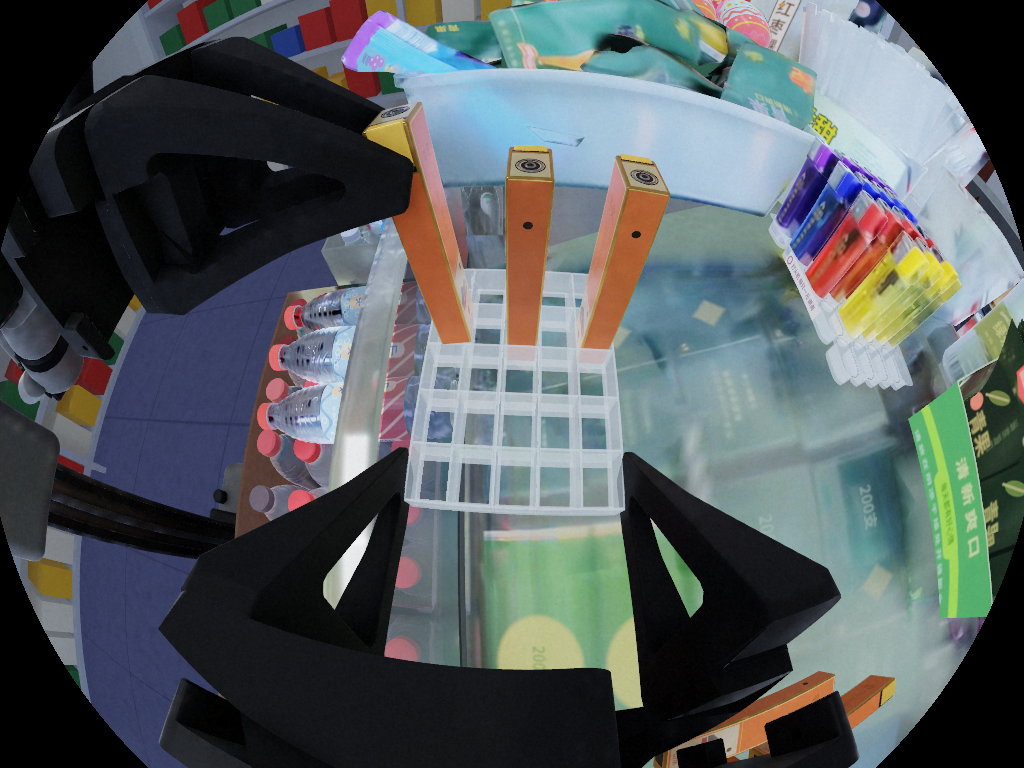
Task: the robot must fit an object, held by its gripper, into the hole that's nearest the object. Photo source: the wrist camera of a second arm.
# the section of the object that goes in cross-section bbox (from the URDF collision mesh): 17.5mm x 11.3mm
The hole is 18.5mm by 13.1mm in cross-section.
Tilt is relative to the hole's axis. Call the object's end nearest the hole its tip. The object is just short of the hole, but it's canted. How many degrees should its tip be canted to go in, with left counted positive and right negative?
+4°
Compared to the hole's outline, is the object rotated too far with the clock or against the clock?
against
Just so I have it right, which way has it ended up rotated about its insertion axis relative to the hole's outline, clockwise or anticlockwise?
Anticlockwise
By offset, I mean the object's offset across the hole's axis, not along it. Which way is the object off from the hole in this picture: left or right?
right
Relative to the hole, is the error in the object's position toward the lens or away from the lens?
Toward the lens
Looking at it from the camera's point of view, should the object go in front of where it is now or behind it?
behind
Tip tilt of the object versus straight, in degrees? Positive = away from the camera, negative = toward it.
-5°
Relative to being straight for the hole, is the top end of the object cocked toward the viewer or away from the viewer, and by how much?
Away from the viewer, 5°
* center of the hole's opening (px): (449, 322)
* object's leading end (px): (458, 325)
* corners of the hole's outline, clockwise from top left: (436, 303), (468, 304), (463, 342), (429, 341)
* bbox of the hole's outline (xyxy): [429, 303, 468, 342]
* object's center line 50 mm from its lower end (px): (422, 215)
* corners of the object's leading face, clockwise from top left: (445, 309), (473, 307), (471, 342), (441, 345)
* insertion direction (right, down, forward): [0.00, 0.45, 0.89]
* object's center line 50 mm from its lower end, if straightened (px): (438, 219)
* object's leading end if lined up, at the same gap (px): (449, 320)
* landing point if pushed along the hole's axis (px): (458, 327)
